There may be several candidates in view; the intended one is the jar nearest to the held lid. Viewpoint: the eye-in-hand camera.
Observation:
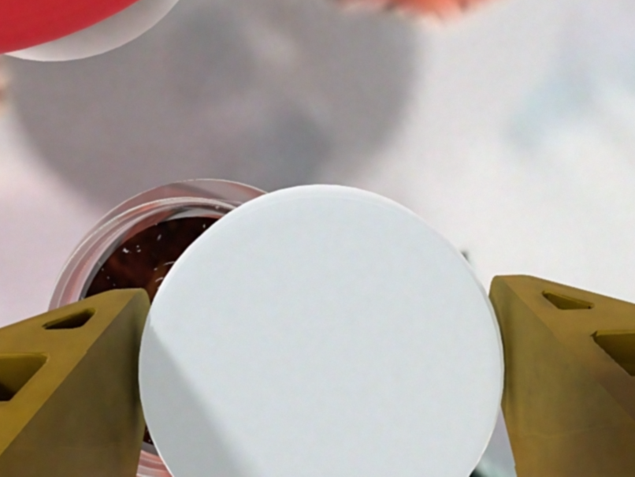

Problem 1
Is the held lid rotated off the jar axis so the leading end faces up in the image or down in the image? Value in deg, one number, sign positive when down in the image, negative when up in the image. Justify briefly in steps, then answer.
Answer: Leading end at x=321, y=350
10 mm back along its center line: x=322, y=372
If it were straight, that would be at x=322, y=356
The difference has a component of 16.0 px down in the image
At about 6.83 px/mm, that's 16.0 / 6.83 = 2.3 mm
Its rear end leans asin(2.3 / 10) = 13° that way, so its leading end points up in the image
So: -13
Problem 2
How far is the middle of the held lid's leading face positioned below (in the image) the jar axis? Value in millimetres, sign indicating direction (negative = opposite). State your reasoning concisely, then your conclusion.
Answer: Leading end at x=321, y=350, jar at x=178, y=331
Gap along the axis ≈ 9.6 mm
Pushed straight on, it lands at x=320, y=345
Its miss has a component of 14.1 px down in the image
Scale that way ≈ 5.57 px/mm
Offset = 14.1 / 5.57 = 2.5 mm
So: 2.5
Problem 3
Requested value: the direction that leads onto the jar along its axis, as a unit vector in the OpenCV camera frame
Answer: [-0.03, 0.21, 0.98]
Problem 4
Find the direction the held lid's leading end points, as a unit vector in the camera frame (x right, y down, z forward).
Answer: [-0.02, -0.03, 1.00]
